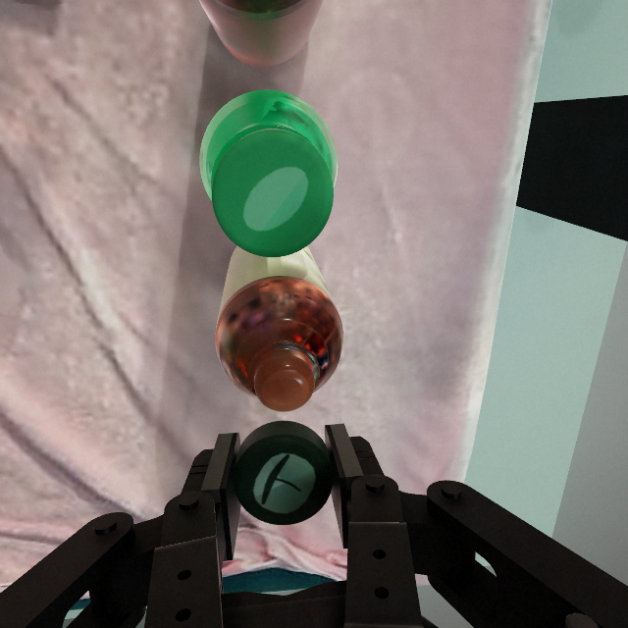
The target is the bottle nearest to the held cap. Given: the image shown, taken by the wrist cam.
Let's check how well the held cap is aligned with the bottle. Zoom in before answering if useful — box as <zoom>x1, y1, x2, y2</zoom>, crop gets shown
<zoom>160, 320, 400, 560</zoom>
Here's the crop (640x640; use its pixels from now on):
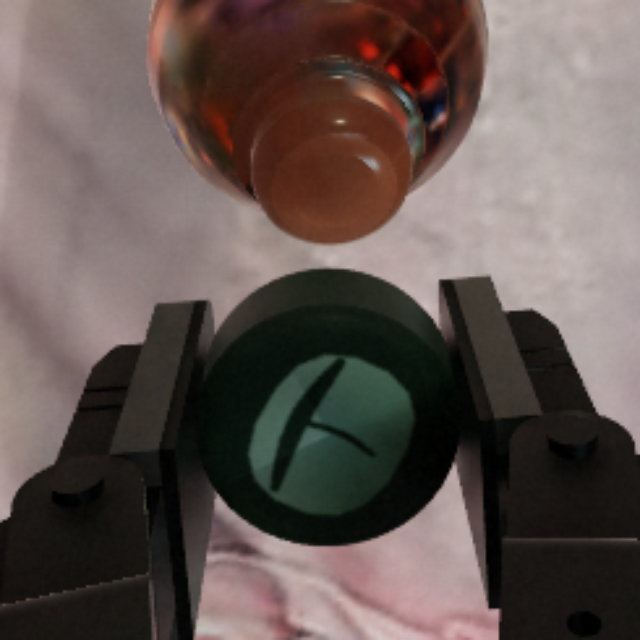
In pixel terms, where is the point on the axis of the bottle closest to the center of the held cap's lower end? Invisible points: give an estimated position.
[350, 365]
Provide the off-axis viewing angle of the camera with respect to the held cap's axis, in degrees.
26
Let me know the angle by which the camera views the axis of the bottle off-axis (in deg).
33
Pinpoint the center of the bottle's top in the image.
[334, 191]
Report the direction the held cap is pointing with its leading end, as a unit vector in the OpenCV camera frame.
[-0.09, -0.13, 0.99]
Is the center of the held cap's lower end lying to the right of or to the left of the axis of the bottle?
left
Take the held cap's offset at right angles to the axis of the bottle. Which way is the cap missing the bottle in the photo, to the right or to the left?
It's missing it to the left.
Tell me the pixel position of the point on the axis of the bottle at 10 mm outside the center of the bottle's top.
[337, 228]
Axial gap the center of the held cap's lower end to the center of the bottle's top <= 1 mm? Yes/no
no
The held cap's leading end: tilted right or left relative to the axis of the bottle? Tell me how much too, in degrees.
1° right
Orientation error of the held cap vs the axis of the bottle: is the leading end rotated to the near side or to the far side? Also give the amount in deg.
16° to the far side
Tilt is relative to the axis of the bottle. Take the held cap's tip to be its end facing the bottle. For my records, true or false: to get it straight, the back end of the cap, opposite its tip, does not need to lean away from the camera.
False
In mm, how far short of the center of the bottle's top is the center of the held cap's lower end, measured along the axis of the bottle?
40 mm
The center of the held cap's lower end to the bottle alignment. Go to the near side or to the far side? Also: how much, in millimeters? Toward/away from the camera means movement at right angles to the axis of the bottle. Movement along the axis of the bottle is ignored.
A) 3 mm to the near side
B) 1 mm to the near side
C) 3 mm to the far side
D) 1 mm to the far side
B
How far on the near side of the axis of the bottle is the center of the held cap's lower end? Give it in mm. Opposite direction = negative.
-1
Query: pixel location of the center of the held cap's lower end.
[330, 374]
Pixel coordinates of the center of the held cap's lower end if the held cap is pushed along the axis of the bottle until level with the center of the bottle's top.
[318, 199]
